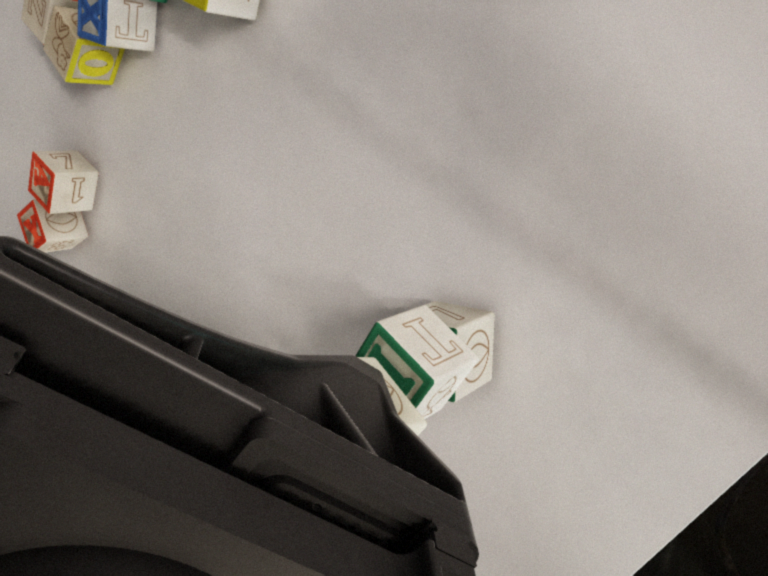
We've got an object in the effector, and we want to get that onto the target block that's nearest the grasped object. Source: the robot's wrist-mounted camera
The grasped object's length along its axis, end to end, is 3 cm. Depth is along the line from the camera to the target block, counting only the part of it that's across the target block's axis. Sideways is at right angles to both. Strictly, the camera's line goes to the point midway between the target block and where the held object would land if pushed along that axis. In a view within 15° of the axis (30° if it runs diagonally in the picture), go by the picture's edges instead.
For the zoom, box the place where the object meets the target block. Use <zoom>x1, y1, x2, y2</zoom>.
<zoom>190, 250, 510, 570</zoom>
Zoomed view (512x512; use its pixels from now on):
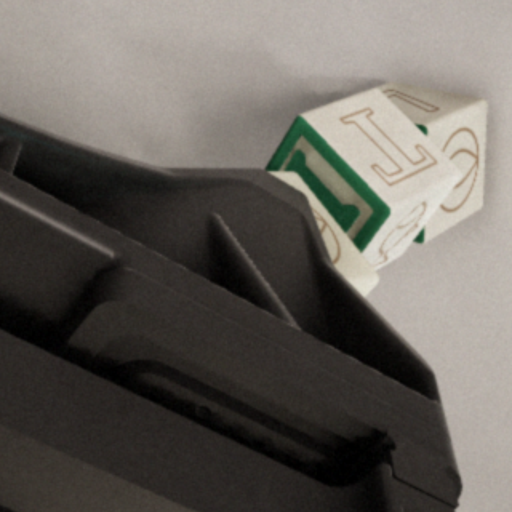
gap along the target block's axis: 13 mm
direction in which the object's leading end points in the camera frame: [0.56, 0.10, 0.82]
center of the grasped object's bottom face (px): (295, 272)
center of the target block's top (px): (311, 208)
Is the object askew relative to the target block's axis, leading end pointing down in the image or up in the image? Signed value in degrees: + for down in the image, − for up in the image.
12.6
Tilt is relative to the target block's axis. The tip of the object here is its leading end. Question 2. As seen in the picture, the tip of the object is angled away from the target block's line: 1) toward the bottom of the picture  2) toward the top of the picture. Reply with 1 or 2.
1
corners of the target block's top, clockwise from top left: (296, 112), (393, 211), (326, 302), (240, 205)
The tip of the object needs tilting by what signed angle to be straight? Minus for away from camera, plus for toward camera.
+11.6°
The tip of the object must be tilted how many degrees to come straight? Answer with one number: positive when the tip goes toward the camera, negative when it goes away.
+11.6°
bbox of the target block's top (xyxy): [240, 112, 393, 302]
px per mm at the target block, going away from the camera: 3.4
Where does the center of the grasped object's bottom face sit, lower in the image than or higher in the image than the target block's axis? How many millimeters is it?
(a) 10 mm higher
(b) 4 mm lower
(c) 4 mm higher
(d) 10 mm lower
d
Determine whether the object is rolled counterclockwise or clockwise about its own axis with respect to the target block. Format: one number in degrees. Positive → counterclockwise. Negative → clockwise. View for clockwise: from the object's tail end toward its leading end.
0.0
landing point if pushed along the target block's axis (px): (332, 251)
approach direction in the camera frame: [0.61, -0.19, 0.77]
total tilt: 17.1°
